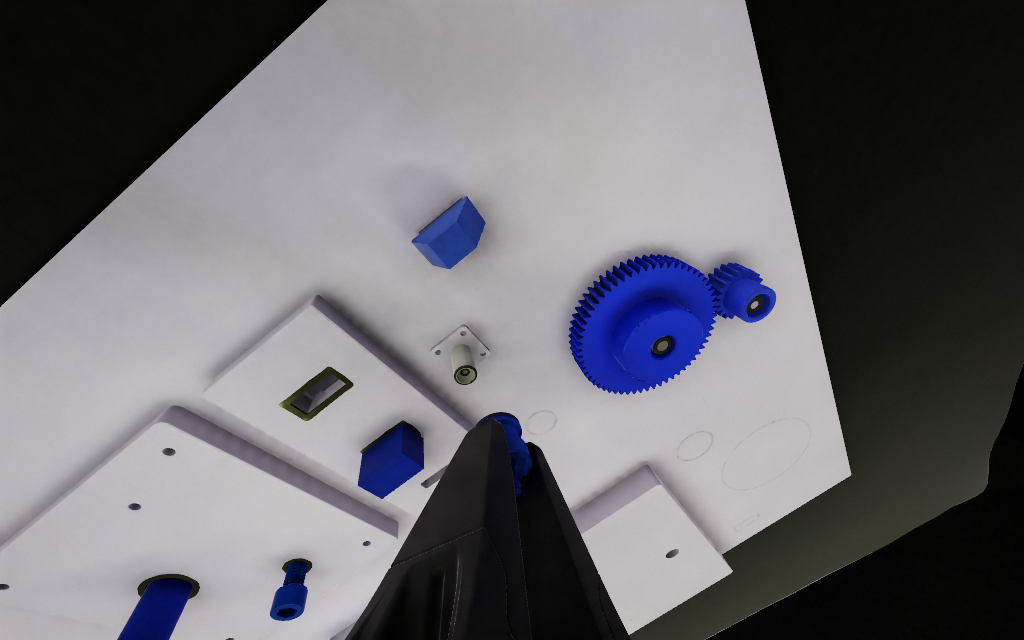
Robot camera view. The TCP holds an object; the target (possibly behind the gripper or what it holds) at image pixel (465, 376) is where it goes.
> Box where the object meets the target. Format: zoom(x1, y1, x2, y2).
zoom(380, 350, 580, 550)
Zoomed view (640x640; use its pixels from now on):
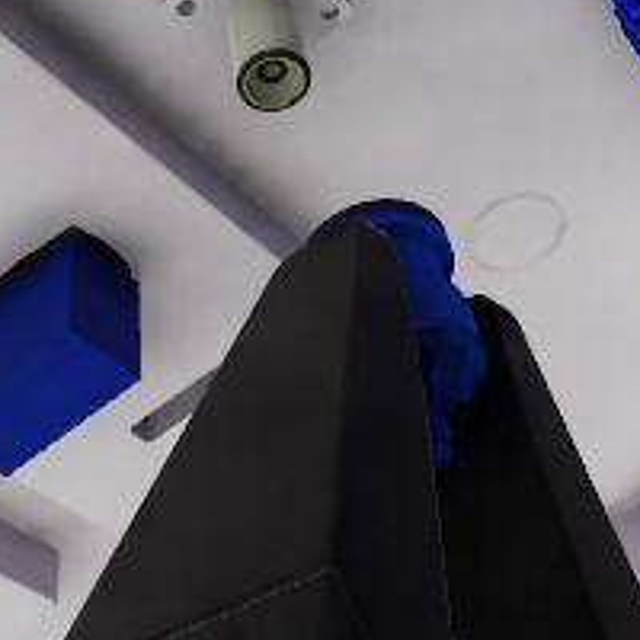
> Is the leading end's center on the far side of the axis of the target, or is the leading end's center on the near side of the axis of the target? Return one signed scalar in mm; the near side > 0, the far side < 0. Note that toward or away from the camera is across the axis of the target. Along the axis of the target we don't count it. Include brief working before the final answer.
Leading end at (372, 254), target at (274, 83)
Gap along the axis ≈ 25.6 mm
Pushed straight on, it lands at (329, 91)
Its miss has a component of 21.7 px to the far side
Scale that way ≈ 7.15 px/mm
Offset = 21.7 / 7.15 = 3.0 mm
=> -3.0
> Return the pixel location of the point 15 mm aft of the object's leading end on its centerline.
(411, 381)
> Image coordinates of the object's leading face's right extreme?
(446, 232)
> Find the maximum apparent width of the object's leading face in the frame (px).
154
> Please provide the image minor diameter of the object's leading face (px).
110
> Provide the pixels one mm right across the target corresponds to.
9.1
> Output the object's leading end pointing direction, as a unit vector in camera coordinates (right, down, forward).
[-0.25, -0.46, 0.85]
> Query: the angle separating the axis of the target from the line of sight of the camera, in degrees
37
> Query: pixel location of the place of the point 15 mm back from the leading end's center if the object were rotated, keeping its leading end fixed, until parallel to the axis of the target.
(407, 382)
